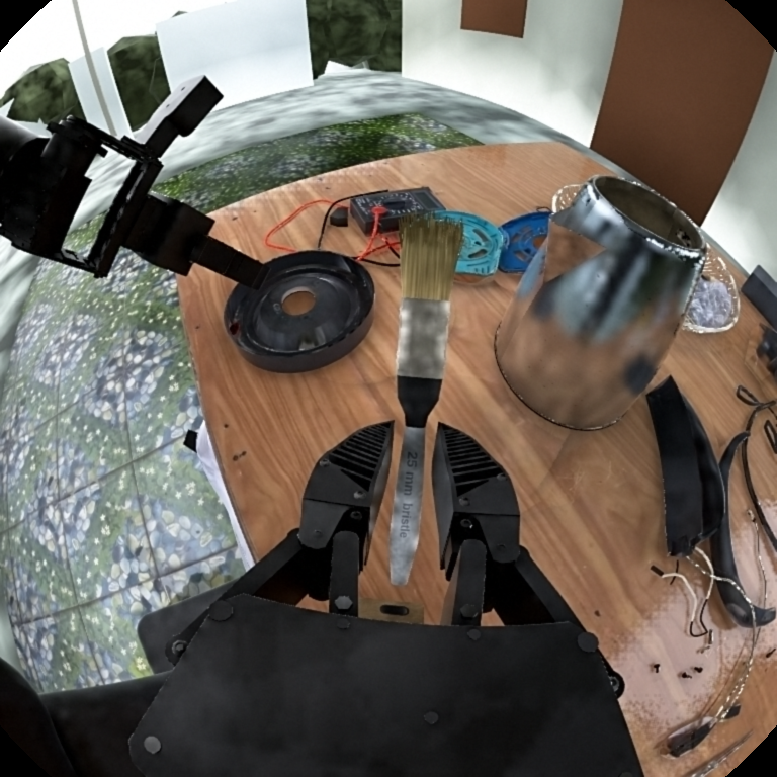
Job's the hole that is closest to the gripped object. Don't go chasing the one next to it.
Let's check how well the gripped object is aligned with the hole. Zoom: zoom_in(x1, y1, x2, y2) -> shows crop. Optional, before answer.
zoom_in(350, 510, 480, 640)
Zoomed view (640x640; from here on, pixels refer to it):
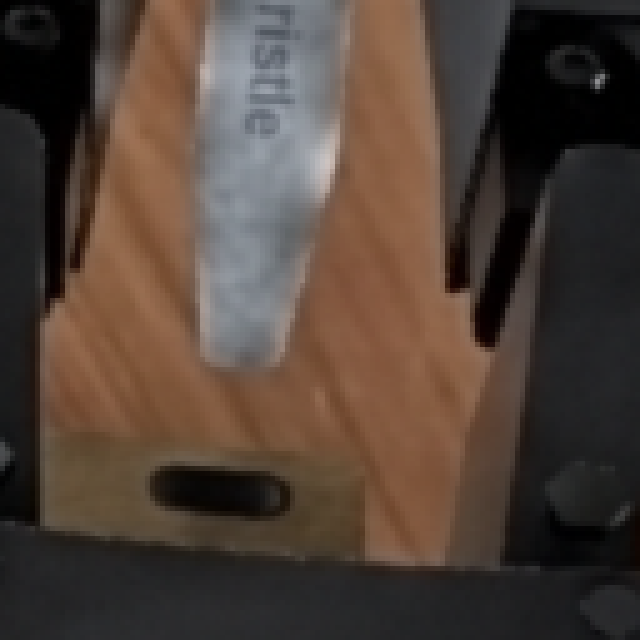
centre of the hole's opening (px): [220, 491]
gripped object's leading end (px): [241, 352]
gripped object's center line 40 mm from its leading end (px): [273, 74]
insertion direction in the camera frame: [-0.09, 1.00, -0.01]
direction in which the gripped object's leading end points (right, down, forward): [-0.07, 0.98, 0.19]
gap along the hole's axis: 0.0203 m
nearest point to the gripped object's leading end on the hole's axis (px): [237, 354]
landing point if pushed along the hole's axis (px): [223, 489]

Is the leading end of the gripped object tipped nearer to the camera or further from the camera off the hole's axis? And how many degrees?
further, 12 degrees
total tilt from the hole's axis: 12 degrees
